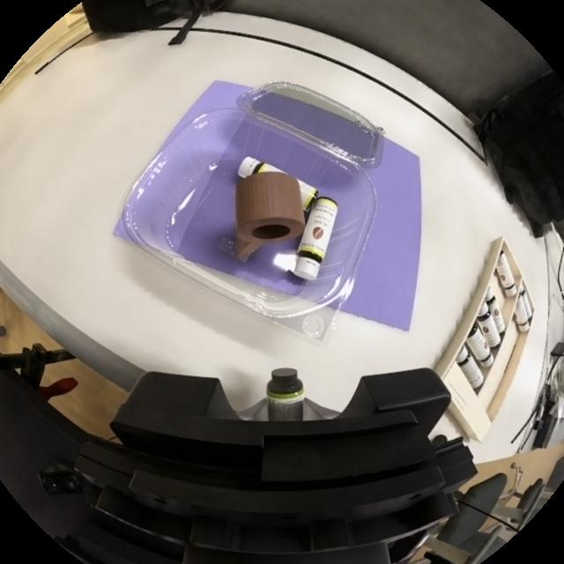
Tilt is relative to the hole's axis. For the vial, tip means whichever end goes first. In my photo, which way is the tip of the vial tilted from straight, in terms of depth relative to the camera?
Toward the camera
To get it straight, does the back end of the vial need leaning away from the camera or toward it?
Toward the camera
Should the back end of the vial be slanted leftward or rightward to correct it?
It should be slanted rightward.
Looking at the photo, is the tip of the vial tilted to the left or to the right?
To the right.
